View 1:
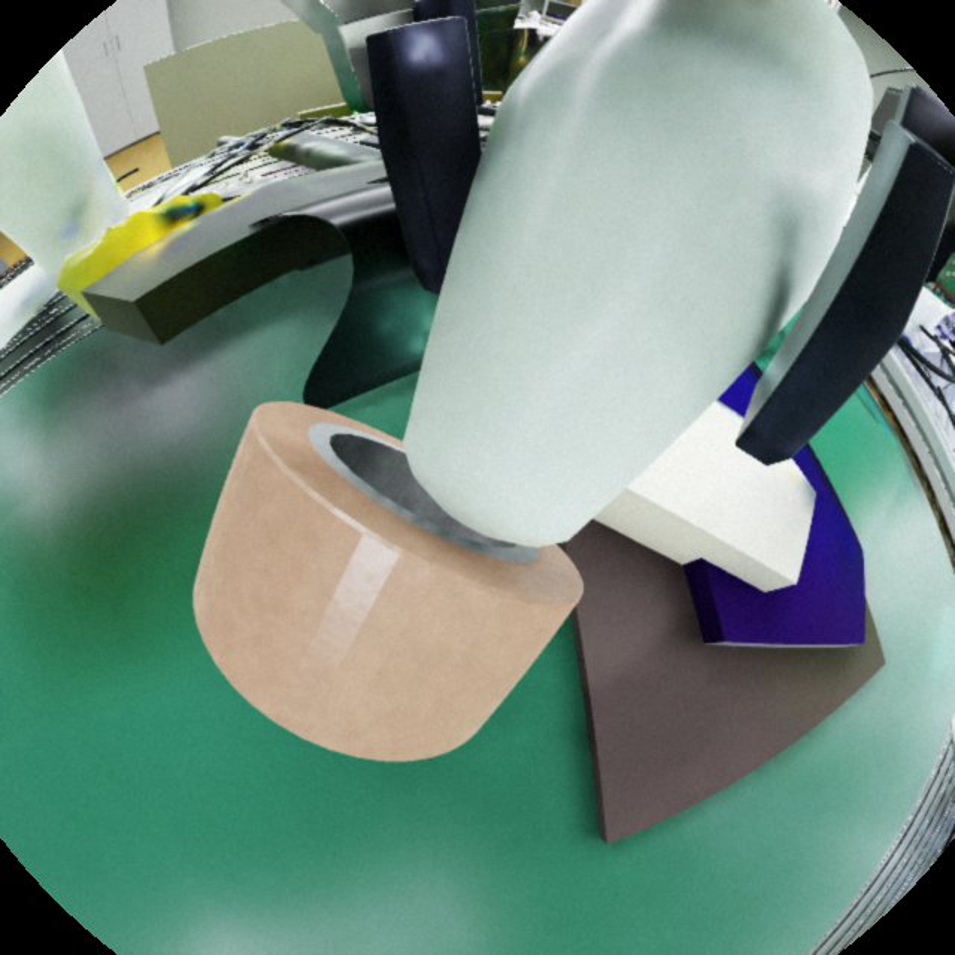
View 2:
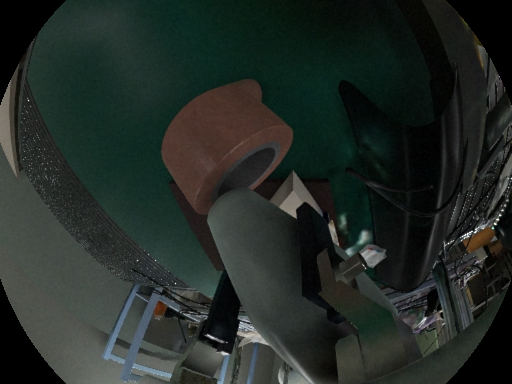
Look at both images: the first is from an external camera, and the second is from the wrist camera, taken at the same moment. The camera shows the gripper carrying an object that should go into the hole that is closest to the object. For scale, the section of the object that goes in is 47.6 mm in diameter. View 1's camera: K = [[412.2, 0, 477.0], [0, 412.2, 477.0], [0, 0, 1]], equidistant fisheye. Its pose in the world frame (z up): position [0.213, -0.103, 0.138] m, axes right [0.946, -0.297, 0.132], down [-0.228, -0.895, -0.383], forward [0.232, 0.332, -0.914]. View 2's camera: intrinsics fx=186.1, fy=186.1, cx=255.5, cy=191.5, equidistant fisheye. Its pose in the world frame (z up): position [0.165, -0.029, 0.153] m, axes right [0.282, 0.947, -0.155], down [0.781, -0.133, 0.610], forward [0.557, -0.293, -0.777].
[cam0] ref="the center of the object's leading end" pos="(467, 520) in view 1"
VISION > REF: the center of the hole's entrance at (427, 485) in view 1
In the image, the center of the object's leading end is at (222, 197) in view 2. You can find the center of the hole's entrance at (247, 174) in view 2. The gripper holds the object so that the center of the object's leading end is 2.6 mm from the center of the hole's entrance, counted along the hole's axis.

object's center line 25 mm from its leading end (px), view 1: (539, 400)
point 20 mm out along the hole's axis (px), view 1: (470, 409)
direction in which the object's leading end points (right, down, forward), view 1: [-0.51, 0.85, 0.15]
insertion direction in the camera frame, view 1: [-0.50, 0.86, 0.14]
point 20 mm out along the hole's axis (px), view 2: (267, 197)
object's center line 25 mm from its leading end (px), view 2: (246, 228)
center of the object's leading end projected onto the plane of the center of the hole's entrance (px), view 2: (220, 194)
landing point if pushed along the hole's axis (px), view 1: (460, 532)

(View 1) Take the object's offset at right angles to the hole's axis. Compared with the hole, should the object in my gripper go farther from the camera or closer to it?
It should go farther from the camera.

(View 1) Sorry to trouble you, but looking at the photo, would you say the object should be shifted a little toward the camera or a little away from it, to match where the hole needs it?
away

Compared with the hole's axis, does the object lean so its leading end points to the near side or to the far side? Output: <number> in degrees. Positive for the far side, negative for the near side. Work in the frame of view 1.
0.8

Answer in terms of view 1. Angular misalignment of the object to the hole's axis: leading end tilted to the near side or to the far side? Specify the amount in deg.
0.8 degrees to the far side

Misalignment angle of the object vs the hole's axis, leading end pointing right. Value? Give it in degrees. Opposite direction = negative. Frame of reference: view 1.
-0.5
